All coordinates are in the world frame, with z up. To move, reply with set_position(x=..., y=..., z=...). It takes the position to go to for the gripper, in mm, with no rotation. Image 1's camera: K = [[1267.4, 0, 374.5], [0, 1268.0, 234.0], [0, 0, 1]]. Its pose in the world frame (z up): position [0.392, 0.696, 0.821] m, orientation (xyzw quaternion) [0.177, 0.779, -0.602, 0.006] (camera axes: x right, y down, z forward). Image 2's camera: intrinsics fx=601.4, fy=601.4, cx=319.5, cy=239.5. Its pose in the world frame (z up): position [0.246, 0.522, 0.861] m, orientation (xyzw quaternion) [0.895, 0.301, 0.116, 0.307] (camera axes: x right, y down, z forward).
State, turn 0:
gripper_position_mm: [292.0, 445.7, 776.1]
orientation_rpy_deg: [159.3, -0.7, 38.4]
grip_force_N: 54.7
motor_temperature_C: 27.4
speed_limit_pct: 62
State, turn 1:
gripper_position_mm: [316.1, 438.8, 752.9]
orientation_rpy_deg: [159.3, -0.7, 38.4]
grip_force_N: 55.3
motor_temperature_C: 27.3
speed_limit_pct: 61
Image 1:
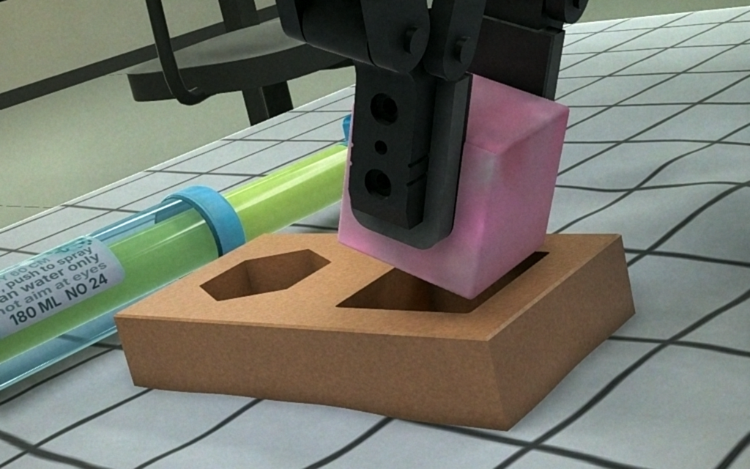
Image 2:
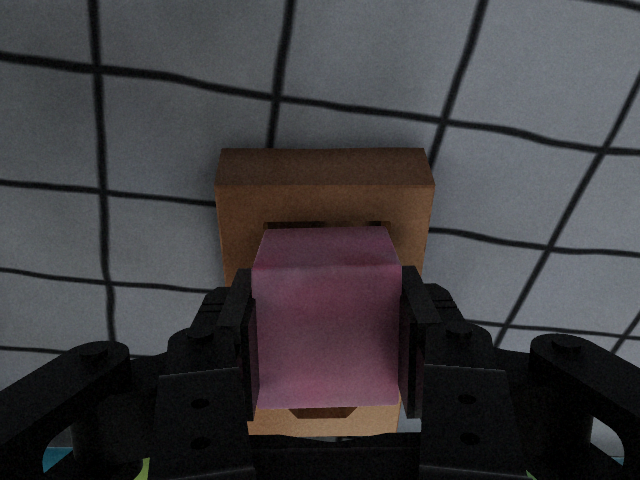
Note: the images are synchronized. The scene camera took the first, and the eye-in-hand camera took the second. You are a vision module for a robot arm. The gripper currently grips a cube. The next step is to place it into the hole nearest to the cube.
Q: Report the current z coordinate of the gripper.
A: 752.9
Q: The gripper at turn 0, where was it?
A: [292.0, 445.7, 776.1]
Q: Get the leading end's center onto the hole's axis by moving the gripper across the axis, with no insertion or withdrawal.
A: set_position(x=317.2, y=437.4, z=752.9)
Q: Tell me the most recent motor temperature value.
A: 27.3 C
